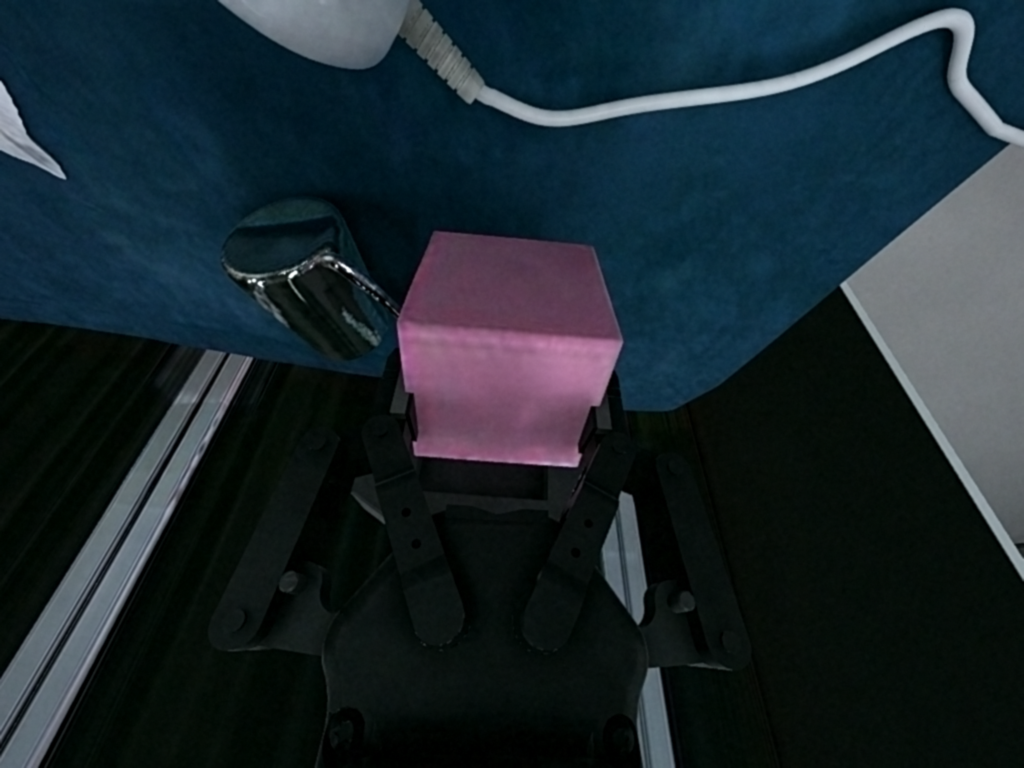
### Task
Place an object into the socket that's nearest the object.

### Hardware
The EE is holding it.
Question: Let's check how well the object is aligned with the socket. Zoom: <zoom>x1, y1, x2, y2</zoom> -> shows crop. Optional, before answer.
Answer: <zoom>340, 220, 690, 570</zoom>
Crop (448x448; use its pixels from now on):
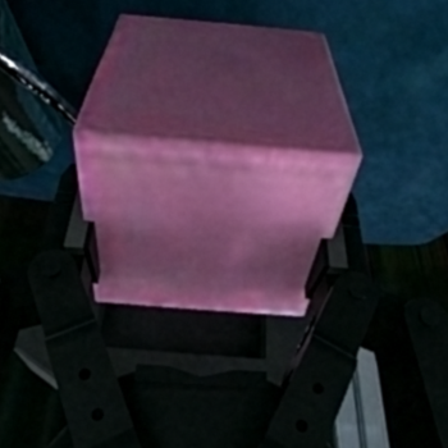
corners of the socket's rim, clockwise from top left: [119, 203], [265, 216], [266, 359], [91, 346]
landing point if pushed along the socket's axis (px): [199, 275]
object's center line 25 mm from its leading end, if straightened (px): [209, 198]
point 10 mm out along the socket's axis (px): [187, 265]
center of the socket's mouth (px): [187, 275]
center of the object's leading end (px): [204, 235]

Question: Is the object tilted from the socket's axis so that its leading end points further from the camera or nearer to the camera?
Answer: nearer

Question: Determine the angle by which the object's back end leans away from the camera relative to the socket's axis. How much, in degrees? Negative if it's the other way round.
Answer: 13
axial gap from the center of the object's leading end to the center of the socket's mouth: 35.5 mm
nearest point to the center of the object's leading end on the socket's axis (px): [190, 235]
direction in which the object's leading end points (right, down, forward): [-0.10, 0.72, 0.69]
